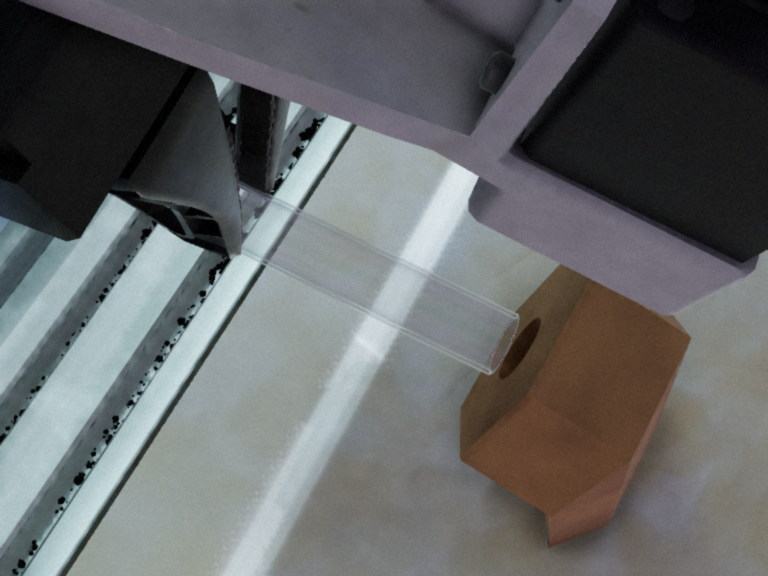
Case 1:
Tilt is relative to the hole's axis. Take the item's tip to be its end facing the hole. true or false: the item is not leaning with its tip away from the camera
true
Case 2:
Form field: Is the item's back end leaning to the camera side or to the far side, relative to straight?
The back end leans 2° to the far side.
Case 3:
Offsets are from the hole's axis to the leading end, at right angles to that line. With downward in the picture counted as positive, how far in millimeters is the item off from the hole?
+1 mm
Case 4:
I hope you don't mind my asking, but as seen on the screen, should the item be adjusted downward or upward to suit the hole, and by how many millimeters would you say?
Upward, 1 mm
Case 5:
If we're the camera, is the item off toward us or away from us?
away from us
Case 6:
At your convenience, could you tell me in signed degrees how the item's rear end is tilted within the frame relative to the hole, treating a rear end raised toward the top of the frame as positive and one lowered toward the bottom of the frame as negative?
-7°
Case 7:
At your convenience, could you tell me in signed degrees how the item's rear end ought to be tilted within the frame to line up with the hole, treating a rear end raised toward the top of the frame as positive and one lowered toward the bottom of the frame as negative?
+7°
